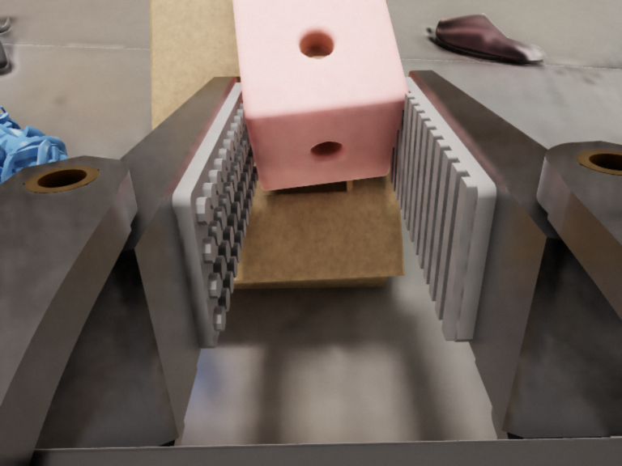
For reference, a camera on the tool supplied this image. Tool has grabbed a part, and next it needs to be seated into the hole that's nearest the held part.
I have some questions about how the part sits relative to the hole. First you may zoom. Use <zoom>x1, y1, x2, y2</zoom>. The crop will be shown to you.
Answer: <zoom>190, 0, 470, 280</zoom>
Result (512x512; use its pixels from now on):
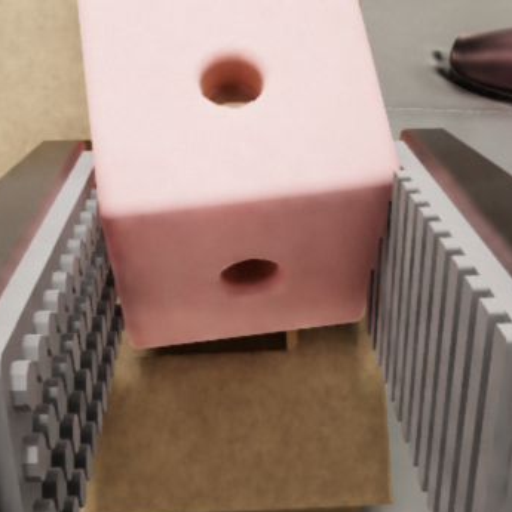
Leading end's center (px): (232, 238)
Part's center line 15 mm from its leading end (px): (231, 166)
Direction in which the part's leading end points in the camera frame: [0.01, 0.36, 0.93]
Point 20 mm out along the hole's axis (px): (172, 193)
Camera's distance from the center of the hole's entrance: 12.7 cm
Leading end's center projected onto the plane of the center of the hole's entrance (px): (231, 247)

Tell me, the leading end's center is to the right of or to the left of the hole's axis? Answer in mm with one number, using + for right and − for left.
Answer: 7.0

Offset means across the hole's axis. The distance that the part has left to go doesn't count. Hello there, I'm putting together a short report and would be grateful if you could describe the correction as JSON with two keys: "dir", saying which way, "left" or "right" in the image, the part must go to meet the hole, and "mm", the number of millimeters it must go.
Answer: {"dir": "left", "mm": 7.0}

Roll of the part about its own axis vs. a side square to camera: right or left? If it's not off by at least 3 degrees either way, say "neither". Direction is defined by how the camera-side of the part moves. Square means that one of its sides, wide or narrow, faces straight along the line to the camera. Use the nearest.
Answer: Right

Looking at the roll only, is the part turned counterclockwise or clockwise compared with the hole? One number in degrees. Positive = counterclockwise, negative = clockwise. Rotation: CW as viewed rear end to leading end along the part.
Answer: 5

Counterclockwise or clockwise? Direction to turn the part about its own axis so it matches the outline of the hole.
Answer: Clockwise

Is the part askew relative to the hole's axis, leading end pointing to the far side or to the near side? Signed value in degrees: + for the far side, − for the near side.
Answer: -16

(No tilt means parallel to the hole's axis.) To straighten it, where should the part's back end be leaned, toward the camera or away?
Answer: It should be leaned toward the camera.

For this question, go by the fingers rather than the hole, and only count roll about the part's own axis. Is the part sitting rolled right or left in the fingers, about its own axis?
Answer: Right

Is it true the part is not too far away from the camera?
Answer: Yes

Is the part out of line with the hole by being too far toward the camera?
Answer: Yes
